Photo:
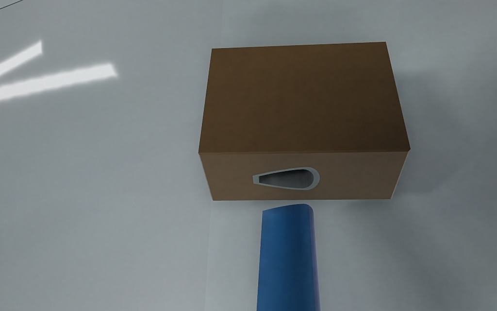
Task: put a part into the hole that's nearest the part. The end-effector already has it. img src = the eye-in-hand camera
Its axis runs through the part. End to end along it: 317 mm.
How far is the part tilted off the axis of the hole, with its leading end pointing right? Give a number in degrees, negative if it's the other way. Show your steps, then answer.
Leading end at (288, 214)
20 mm back along its center line: (288, 279)
If it were straight, that would be at (289, 292)
The difference has a component of 0.8 px left
At about 4.48 px/mm, that's 0.8 / 4.48 = 0.2 mm
Its back end leans asin(0.2 / 20) = 1° that way, so its leading end points right
So: 1

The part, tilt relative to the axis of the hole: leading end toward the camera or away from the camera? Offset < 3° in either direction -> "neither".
away
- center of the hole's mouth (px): (286, 179)
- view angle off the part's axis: 45°
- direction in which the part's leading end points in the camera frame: [0.07, -0.60, 0.80]
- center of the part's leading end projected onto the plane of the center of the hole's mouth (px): (287, 176)
